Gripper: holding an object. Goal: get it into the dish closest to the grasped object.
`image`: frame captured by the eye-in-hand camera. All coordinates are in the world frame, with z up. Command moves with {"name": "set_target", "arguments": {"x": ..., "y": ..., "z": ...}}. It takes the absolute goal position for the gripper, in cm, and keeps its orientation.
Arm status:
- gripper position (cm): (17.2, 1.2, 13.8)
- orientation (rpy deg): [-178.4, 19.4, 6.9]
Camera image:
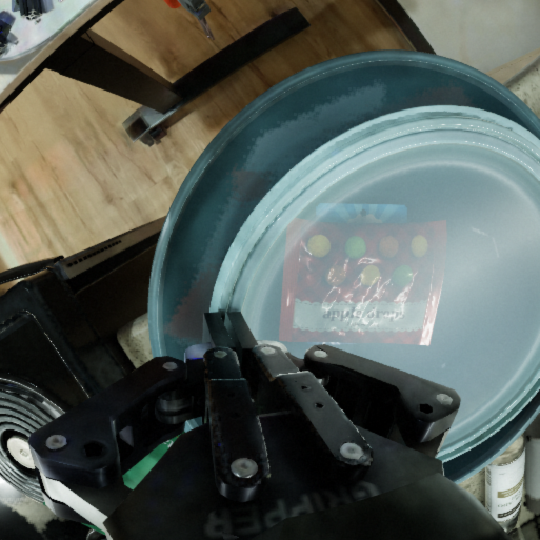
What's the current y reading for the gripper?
1.2
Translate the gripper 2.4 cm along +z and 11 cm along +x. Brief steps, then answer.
Now at (17.2, 1.2, 13.8)
Move by (11.0, 0.0, 2.4)
x: 17.2 + 11.0 = 28.2
y: 1.2 + 0.0 = 1.2
z: 13.8 + 2.4 = 16.2
Final answer: {"name": "set_target", "arguments": {"x": 28.2, "y": 1.2, "z": 16.2}}
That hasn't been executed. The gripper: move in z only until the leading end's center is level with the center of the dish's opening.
{"name": "set_target", "arguments": {"x": 17.2, "y": 1.2, "z": 12.3}}
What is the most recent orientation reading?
[-178.4, 19.4, 6.9]
